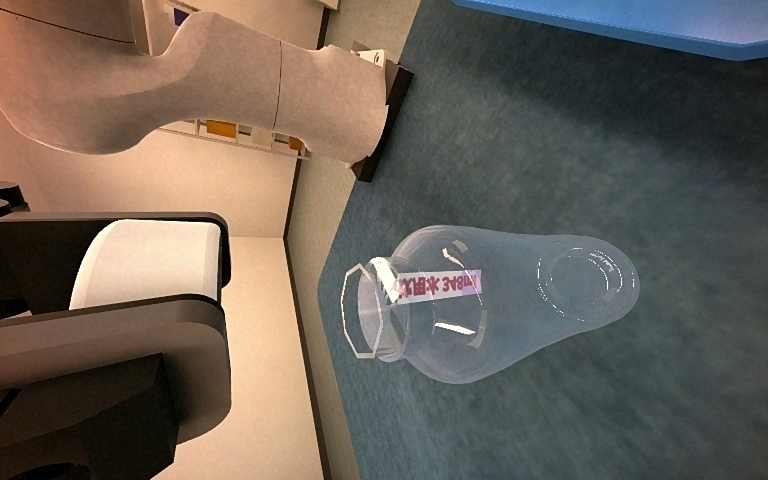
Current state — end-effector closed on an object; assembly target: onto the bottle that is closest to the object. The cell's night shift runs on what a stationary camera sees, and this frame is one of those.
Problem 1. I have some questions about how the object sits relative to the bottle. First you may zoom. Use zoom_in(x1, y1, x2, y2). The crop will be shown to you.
zoom_in(170, 150, 480, 460)
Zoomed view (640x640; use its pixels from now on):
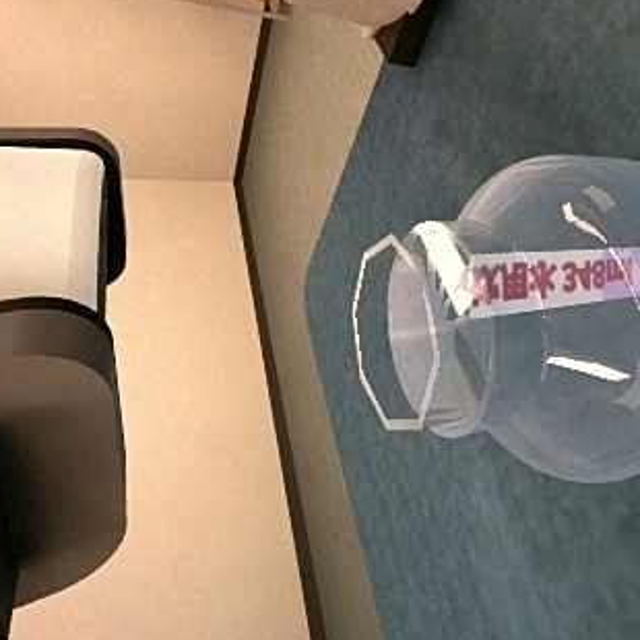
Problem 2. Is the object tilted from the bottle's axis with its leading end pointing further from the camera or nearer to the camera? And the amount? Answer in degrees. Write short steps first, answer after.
If it were straight, the object would be seen about 92° from end-on
It's seen about 92° from end-on
Its back end leans 92 - 92 = 0°
Answer: 0 degrees
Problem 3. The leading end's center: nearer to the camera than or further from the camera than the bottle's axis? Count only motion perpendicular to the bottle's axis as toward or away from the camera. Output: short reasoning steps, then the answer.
Leading end at [102, 314], bottle at [389, 331]
Gap along the axis ≈ 37.2 mm
Pushed straight on, it lands at [403, 287]
Its miss has a component of 18.2 px nearer to the camera
Scale that way ≈ 2.9 px/mm
Offset = 18.2 / 2.9 = 6.3 mm
Answer: Nearer
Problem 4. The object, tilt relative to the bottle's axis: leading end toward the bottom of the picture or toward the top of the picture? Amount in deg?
Up, 1 degree
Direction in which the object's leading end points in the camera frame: [0.84, 0.01, 0.54]
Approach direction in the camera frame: [0.85, 0.02, 0.53]
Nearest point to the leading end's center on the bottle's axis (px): [102, 372]
